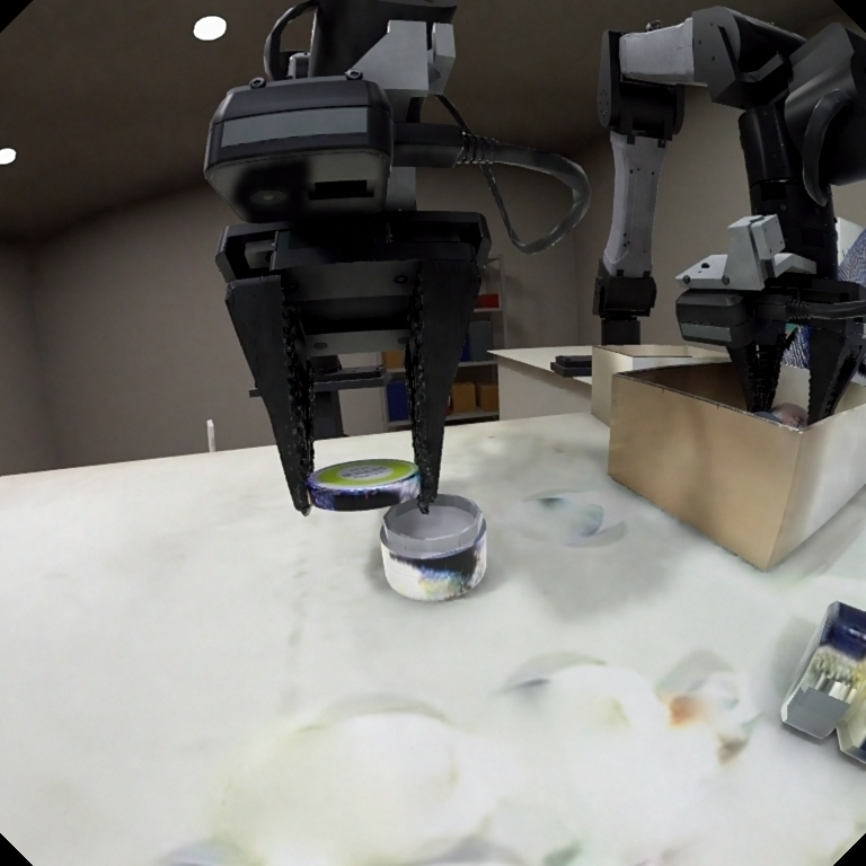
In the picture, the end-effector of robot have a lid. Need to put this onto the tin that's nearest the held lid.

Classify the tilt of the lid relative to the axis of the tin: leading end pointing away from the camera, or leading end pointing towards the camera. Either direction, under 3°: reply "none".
Towards
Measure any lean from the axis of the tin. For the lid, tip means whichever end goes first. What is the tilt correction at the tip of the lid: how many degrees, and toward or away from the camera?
6.8° away from the camera
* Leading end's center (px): (365, 491)
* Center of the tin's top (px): (432, 514)
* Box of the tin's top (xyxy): [384, 493, 481, 540]
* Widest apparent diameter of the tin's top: 98 px
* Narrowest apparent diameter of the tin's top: 46 px
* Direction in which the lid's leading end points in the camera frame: [0.06, 0.98, 0.17]
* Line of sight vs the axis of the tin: 61.9°
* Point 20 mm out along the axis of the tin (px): (428, 462)
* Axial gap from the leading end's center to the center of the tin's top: 11.4 mm
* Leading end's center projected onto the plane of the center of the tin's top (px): (369, 520)
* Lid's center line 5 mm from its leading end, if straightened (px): (363, 478)
